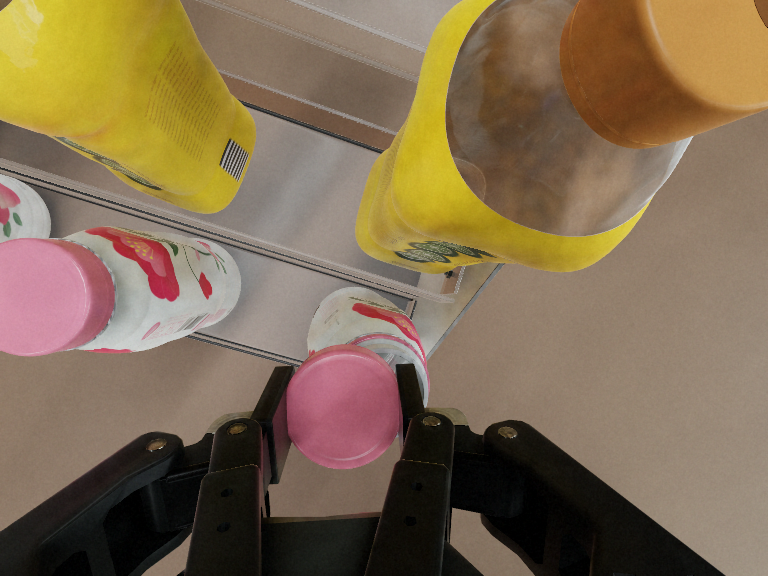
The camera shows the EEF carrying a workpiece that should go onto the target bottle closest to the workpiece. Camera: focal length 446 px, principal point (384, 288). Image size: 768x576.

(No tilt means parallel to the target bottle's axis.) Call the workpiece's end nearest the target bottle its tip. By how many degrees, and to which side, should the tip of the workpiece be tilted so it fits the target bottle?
5° to the left
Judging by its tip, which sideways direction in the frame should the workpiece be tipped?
Left
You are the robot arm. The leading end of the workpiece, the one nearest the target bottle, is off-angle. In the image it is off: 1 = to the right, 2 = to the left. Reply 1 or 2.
1
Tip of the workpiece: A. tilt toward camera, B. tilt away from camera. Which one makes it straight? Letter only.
A
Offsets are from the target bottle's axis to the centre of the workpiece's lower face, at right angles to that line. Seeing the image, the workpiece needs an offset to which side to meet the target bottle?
The right
